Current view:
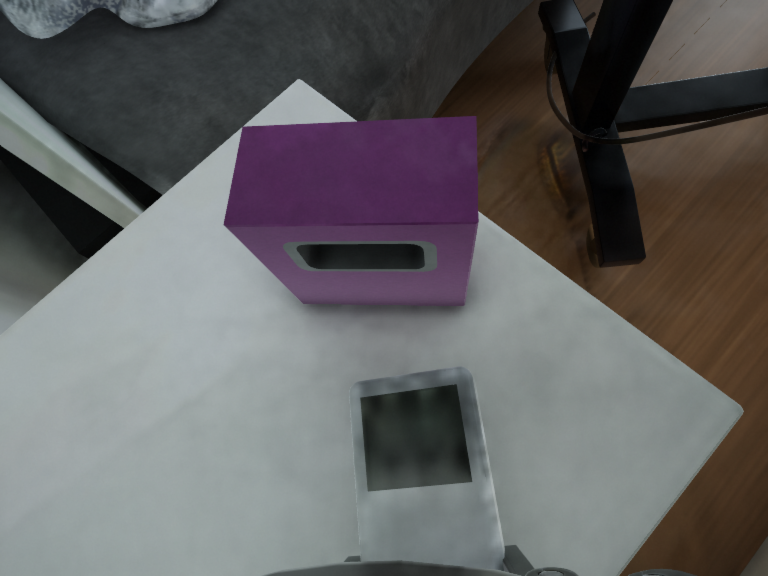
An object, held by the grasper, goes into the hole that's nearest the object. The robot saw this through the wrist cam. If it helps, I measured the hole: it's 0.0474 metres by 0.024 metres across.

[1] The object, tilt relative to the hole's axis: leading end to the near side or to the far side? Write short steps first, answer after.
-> If it were straight, the object would be seen about 82° from end-on
It's seen about 81° from end-on
Its rear end leans 82 - 81 = 1° to the near side, so its leading end points to the far side
=> Far side
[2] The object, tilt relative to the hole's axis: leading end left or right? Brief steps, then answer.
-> Leading end at (411, 376)
50 mm back along its center line: (431, 542)
If it were straight, that would be at (405, 541)
The difference has a component of 25.0 px right
At about 3.3 px/mm, that's 25.0 / 3.3 = 7.6 mm
Its rear end leans asin(7.6 / 50) = 9° that way, so its leading end points left
=> Left
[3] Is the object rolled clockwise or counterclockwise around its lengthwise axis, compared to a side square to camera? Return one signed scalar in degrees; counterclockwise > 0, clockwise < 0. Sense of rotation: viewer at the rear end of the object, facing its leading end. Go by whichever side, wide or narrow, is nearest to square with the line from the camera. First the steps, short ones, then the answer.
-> Across its leading end, its midline runs from (356, 384) to (469, 367)
Square to the camera, that would run from (353, 382) to (469, 369)
So it's rolled about 11° counterclockwise
=> 11
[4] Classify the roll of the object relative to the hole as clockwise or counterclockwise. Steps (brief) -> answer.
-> Across its leading end, its midline runs from (356, 384) to (469, 367)
Matched to the hole, that would run from (353, 383) to (469, 369)
So it's rolled about 8° counterclockwise
=> Counterclockwise
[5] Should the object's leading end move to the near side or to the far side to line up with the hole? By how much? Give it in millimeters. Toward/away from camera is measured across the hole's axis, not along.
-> Far side, 2.5 mm
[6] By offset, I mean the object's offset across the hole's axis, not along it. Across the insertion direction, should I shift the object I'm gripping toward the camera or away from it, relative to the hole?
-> I should shift it away from the camera.
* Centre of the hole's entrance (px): (362, 257)
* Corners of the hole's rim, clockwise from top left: (292, 244), (423, 243), (425, 269), (311, 269)
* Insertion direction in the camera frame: [0.05, -0.94, 0.33]
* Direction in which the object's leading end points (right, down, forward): [-0.10, -0.93, 0.36]
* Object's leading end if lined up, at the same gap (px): (353, 374)
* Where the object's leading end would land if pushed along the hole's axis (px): (414, 257)
